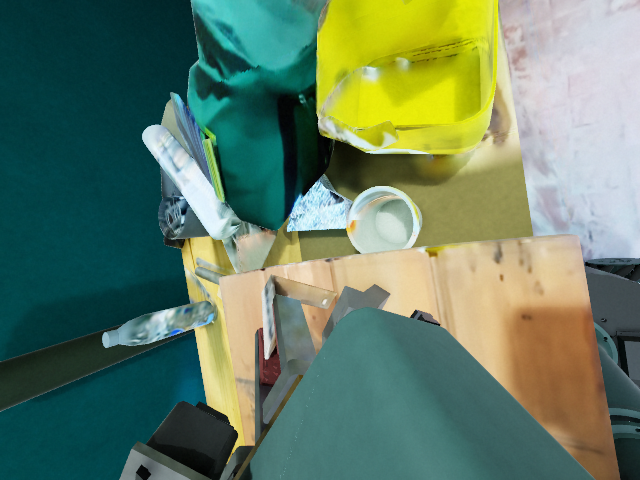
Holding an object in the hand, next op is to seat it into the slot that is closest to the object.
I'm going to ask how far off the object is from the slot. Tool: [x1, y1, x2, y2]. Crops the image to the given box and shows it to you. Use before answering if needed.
[260, 230, 380, 350]
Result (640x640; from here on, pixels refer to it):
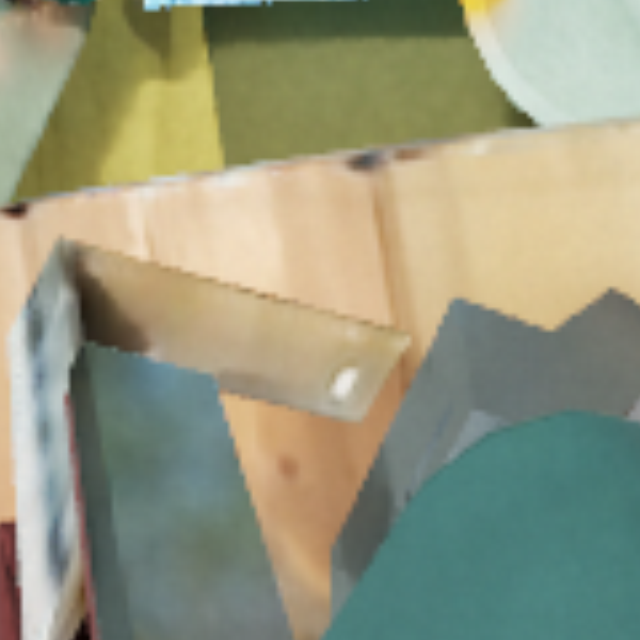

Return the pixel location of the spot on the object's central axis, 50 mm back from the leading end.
(113, 302)

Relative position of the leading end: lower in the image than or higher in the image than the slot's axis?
higher

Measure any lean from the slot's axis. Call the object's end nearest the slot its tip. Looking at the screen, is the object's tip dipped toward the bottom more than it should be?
No

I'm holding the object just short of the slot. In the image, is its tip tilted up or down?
Up

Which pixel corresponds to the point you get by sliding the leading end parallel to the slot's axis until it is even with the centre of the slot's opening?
(451, 402)

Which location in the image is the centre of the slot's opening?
(428, 453)

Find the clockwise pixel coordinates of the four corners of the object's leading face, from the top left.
(409, 331), (413, 339), (360, 426), (356, 417)

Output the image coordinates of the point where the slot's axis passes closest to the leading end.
(361, 430)

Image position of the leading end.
(384, 379)

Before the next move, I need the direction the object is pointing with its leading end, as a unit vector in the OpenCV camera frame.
[0.85, 0.33, 0.40]

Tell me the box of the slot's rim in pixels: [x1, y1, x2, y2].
[404, 399, 452, 506]

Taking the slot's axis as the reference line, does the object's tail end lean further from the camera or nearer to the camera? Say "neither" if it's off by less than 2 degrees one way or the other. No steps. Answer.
nearer

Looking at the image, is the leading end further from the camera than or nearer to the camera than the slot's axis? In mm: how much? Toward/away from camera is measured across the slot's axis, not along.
Hard to tell from this view: probably between 7 mm nearer and 7 mm further. I'd look again from closer, or from another side.
